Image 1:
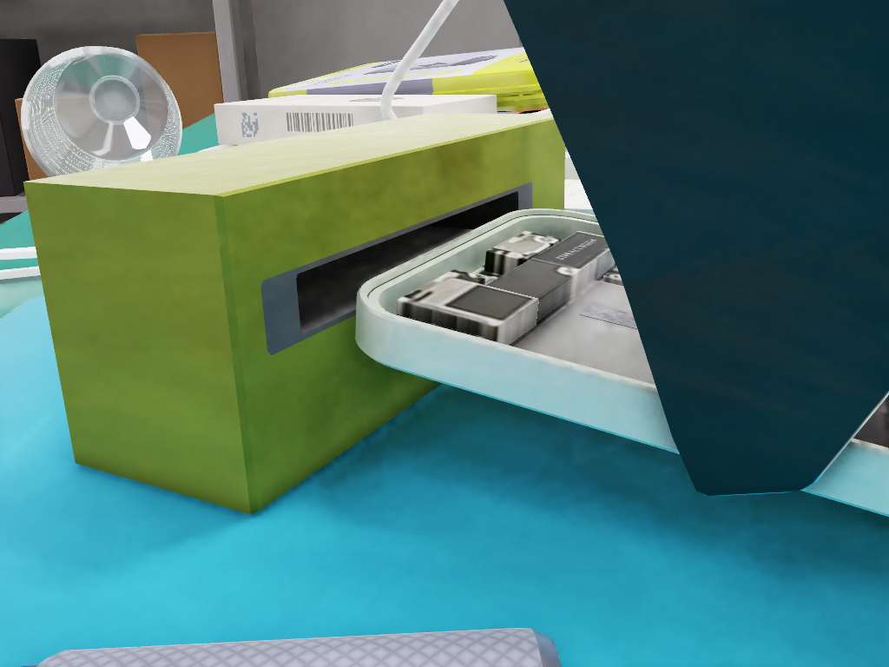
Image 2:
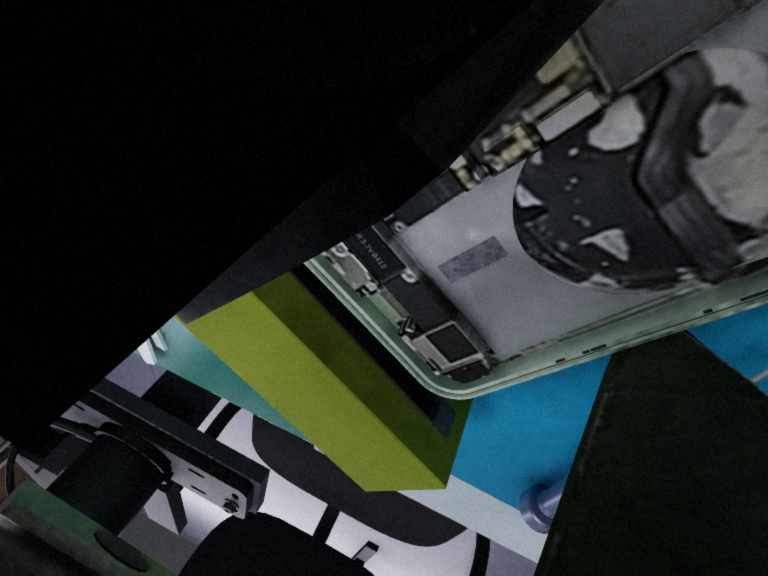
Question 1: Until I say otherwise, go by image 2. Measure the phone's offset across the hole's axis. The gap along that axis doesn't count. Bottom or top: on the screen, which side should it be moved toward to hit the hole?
bottom
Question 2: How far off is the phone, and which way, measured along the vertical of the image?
1.9 mm toward the top
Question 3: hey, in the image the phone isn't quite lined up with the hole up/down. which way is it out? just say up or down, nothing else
up
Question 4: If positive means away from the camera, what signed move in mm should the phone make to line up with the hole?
-1.4 mm
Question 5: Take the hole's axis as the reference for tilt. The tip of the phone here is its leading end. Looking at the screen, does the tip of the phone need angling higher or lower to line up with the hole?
Higher
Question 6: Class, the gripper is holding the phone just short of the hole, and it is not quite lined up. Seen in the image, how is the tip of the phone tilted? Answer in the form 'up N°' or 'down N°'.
down 4°
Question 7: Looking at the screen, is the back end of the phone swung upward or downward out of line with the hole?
upward
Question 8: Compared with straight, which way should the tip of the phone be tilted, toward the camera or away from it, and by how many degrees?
Away from the camera, 6°
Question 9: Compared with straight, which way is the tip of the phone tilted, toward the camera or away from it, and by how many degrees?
Toward the camera, 6°
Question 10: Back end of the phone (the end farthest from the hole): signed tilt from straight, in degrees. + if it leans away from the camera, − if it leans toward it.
6°
